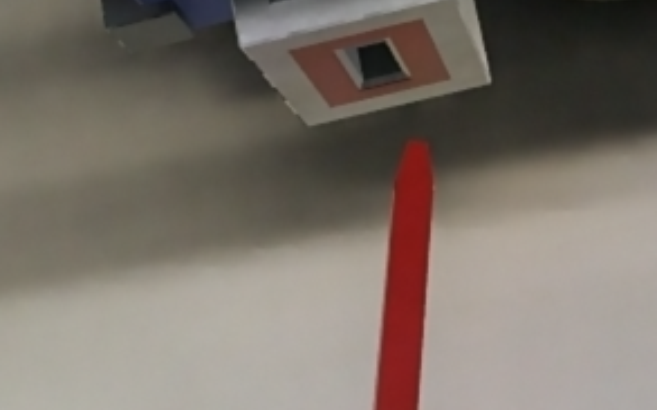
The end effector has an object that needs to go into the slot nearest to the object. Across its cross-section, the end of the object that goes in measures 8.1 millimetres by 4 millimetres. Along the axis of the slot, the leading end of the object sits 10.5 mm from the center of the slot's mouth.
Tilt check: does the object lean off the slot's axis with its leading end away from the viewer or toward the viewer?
Away
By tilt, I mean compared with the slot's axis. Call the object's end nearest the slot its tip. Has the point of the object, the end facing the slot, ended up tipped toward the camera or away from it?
Away from it
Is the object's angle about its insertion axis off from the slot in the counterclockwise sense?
No.
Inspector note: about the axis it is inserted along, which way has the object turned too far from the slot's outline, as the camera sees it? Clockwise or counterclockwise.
clockwise
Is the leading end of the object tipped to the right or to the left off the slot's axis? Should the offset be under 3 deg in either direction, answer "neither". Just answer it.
Right
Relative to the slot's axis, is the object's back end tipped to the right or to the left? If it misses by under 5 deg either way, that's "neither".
Left
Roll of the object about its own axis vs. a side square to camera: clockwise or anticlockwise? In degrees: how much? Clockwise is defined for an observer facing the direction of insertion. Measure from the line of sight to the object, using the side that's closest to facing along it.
2 deg clockwise
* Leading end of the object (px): [415, 153]
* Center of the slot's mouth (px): [373, 64]
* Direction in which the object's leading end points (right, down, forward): [0.07, -0.88, 0.48]
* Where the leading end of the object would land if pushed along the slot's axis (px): [397, 59]
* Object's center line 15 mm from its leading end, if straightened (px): [443, 292]
